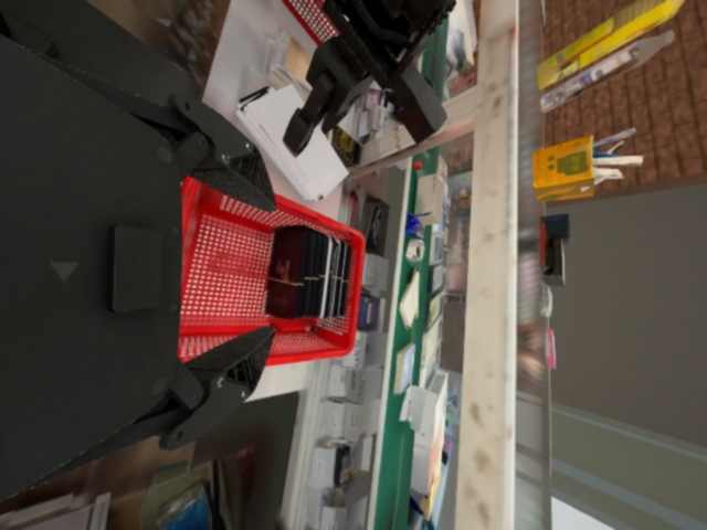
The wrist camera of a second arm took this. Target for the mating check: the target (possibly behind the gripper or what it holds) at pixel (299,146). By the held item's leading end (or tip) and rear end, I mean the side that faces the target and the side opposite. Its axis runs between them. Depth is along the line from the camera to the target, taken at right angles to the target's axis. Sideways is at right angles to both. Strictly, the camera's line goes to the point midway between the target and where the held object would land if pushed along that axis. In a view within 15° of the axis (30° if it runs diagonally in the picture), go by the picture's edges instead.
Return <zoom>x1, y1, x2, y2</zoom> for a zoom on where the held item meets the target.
<zoom>160, 0, 400, 240</zoom>
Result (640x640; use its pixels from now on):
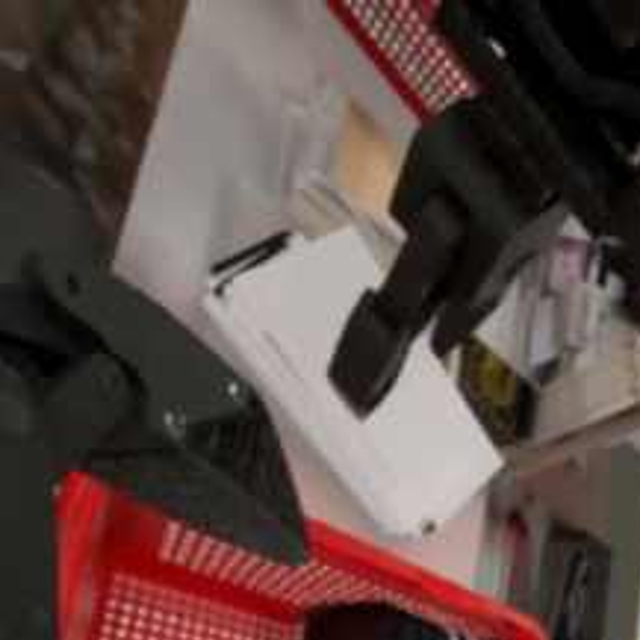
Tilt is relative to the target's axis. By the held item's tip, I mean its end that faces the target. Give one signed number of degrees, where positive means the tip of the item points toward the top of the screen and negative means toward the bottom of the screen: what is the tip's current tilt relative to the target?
-3
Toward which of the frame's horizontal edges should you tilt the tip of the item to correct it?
Toward the top edge
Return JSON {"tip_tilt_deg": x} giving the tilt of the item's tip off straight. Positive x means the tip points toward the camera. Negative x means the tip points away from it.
{"tip_tilt_deg": -4}
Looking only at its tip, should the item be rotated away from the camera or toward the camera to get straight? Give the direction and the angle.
Toward the camera, 4°
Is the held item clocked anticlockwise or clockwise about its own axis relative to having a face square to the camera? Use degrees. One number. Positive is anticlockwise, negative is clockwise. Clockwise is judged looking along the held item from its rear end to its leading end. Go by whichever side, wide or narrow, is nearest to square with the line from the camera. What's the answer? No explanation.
-2
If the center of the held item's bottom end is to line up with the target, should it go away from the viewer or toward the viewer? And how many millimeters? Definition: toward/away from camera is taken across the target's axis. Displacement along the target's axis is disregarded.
Hard to tell from this view: probably between 7.0 mm toward and 5.0 mm away. A closer look or another angle would help.
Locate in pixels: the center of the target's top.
(372, 390)
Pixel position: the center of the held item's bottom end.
(396, 384)
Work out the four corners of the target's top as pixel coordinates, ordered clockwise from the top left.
(231, 276), (329, 232), (473, 472), (410, 533)
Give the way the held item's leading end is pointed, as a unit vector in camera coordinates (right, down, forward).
[-0.65, 0.02, 0.76]
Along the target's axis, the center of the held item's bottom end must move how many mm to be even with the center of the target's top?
Can't tell exactly at this size: about 0 to 26 mm. A closer look would settle it.
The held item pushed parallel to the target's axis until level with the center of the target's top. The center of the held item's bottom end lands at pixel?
(380, 395)
